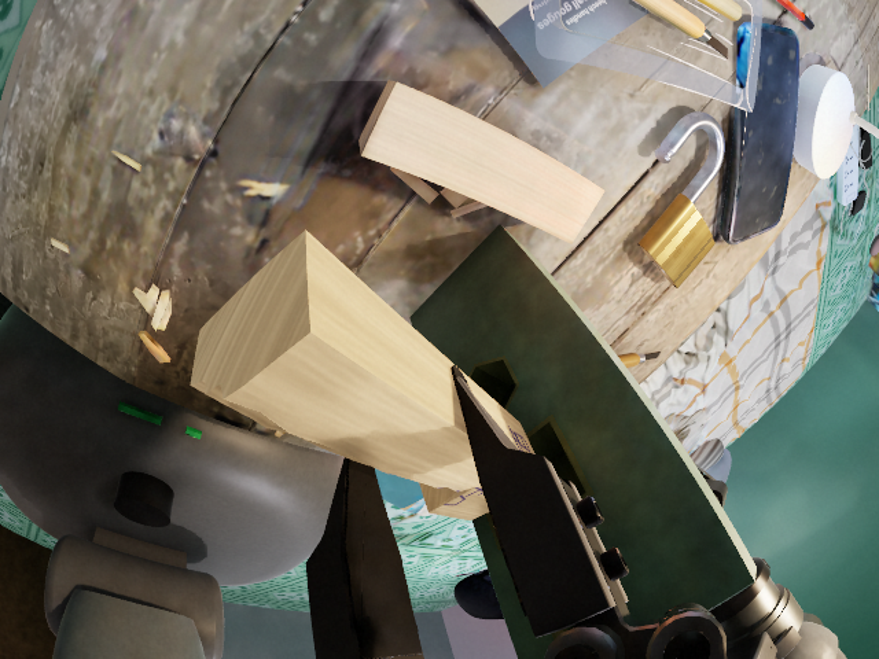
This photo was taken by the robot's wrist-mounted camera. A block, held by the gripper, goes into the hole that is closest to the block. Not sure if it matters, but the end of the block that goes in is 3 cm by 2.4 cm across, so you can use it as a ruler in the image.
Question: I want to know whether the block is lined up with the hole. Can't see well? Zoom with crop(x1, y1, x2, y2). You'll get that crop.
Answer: crop(80, 129, 610, 659)
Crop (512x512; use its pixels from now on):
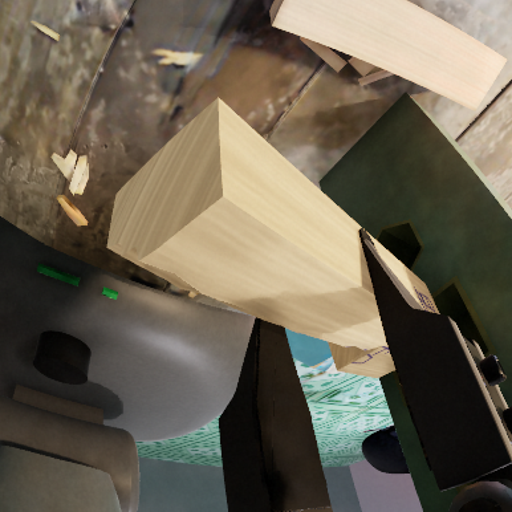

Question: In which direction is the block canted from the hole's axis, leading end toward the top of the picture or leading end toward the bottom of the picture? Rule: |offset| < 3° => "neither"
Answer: down

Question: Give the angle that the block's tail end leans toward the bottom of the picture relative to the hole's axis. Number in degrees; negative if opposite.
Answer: -4.3

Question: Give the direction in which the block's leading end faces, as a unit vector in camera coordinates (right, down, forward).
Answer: [0.50, 0.49, 0.72]

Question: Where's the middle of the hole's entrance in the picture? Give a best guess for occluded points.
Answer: (431, 342)

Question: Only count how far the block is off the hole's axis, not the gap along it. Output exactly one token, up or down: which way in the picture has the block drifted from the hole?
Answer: up

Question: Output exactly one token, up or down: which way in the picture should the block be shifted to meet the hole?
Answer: down

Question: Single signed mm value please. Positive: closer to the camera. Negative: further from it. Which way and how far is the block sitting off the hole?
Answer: -9

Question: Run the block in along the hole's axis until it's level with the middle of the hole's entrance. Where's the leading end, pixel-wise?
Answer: (412, 334)

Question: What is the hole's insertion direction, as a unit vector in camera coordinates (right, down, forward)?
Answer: [0.71, 0.42, 0.57]

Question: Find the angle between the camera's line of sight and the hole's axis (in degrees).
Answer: 34.2°

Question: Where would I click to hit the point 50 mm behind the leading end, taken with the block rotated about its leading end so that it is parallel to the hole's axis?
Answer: (288, 297)

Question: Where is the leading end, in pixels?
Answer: (401, 331)

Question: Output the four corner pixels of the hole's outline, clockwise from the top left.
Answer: (384, 334), (453, 282), (488, 351), (407, 400)

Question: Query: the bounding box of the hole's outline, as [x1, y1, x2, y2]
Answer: [384, 282, 488, 400]

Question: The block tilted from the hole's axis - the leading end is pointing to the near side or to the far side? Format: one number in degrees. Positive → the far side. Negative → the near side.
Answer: 14.6

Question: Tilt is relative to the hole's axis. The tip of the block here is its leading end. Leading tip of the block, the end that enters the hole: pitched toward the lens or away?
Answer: Away

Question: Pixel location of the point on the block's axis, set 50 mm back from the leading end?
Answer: (324, 293)

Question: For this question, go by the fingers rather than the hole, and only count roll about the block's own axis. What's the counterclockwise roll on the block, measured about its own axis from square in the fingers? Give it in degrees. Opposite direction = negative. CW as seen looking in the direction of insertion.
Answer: -0.2

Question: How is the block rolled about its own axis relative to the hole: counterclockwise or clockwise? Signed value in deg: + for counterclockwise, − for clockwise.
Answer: -1.3
